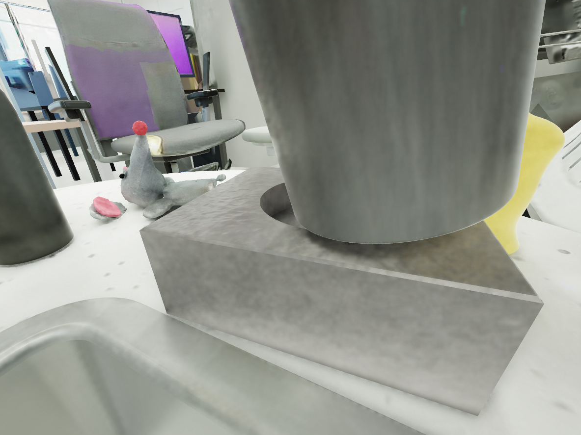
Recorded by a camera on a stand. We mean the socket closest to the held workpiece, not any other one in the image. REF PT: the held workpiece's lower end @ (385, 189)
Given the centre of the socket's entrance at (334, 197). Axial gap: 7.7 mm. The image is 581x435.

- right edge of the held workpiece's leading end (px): (510, 170)
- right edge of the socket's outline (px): (419, 201)
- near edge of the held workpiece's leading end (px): (395, 245)
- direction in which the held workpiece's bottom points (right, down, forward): [0.31, 0.83, 0.46]
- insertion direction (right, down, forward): [0.06, 0.89, 0.46]
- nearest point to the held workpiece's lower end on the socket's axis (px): (336, 171)
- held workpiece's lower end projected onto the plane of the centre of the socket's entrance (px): (380, 219)
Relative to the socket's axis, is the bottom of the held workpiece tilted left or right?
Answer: right
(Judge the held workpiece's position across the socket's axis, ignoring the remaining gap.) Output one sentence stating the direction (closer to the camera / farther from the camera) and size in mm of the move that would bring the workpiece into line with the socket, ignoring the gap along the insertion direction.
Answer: Move it 14 mm farther from the camera.
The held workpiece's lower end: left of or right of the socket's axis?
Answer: right
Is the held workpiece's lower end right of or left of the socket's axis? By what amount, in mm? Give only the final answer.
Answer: right, 12 mm
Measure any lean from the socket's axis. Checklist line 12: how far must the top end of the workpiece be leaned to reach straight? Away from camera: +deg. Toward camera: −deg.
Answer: 6°
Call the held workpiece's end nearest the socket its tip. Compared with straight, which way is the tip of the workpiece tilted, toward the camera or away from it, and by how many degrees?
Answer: Away from the camera, 6°
